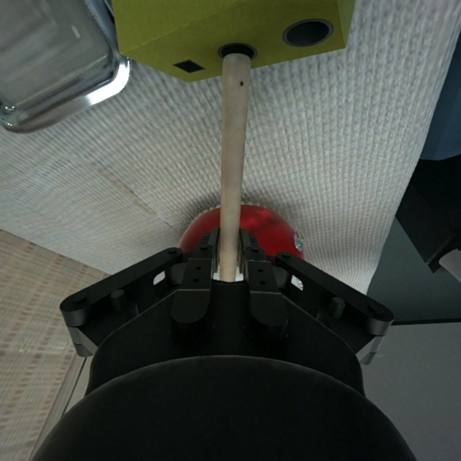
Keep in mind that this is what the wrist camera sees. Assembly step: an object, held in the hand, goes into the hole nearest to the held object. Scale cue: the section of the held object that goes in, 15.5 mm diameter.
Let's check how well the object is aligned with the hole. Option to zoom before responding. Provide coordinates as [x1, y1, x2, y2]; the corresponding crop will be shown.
[170, 20, 320, 170]
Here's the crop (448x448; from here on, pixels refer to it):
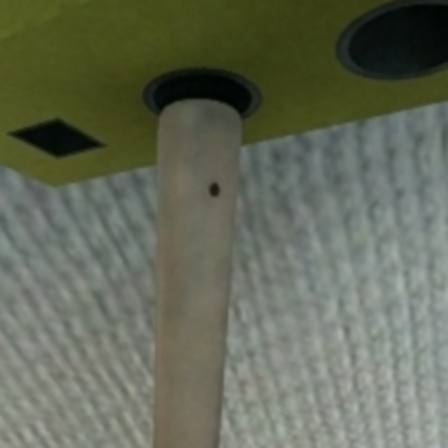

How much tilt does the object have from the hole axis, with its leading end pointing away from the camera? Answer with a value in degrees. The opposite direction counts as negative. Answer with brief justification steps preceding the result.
If it were straight, the object would be seen about 70° from end-on
It's seen about 76° from end-on
Its rear end leans 76 - 70 = 6° farther from the camera, so its leading end points closer to the camera
Answer: -6

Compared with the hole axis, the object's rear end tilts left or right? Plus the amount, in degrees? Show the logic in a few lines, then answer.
Leading end at (200, 109)
50 mm back along its center line: (188, 400)
If it were straight, that would be at (190, 401)
The difference has a component of 2.1 px left
At about 4.5 px/mm, that's 2.1 / 4.5 = 0.5 mm
Its rear end leans asin(0.5 / 50) = 1° that way, so its leading end points right
Answer: left, 1°

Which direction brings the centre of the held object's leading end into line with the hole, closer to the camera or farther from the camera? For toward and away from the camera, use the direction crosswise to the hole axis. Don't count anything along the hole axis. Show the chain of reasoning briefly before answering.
Leading end at (200, 109), hole at (202, 99)
Gap along the axis ≈ 2.9 mm
Pushed straight in, it lands at (201, 88)
Its miss has a component of 11.4 px closer to the camera
Scale that way ≈ 2.69 px/mm
Offset = 11.4 / 2.69 = 4.2 mm
Answer: farther
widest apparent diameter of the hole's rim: 99 px
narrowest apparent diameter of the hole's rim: 48 px
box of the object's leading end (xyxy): [160, 94, 241, 121]
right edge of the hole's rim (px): (252, 101)
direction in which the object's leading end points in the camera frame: [0.04, -0.88, -0.48]
